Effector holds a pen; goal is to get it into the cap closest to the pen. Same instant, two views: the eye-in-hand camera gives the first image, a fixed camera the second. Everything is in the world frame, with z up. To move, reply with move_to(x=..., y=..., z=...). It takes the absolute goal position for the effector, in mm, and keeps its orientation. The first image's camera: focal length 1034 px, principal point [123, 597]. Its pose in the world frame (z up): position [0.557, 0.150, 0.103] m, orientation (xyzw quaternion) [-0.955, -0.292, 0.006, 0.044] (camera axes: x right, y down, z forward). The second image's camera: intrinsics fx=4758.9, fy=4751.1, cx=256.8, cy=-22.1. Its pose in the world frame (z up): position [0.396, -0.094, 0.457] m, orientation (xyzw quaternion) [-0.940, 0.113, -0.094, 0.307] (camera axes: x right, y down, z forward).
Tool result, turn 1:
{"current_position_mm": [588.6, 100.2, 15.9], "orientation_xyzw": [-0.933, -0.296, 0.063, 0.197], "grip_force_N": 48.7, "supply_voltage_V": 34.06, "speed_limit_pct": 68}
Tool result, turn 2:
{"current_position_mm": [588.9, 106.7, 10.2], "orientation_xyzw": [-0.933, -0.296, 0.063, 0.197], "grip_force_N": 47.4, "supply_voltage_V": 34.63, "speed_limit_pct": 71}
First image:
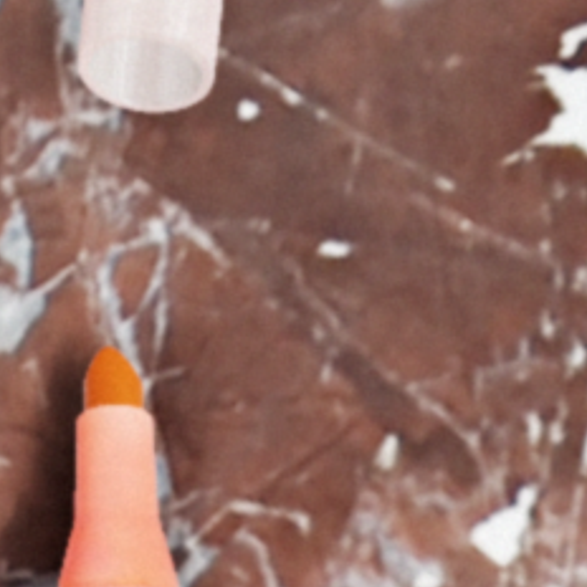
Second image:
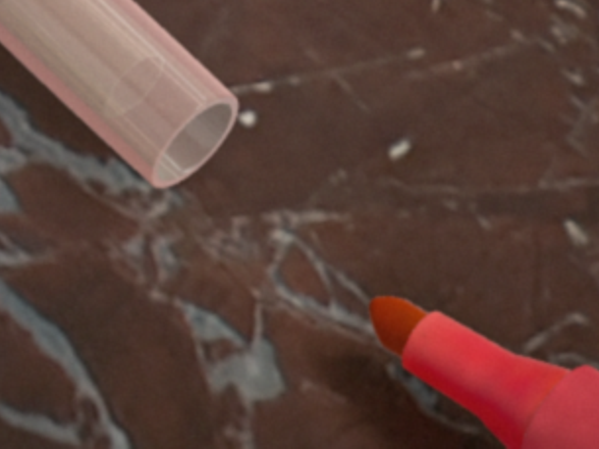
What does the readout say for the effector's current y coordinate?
106.7
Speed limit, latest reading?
71%
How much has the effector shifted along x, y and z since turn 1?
[0.3, 6.5, -5.7]
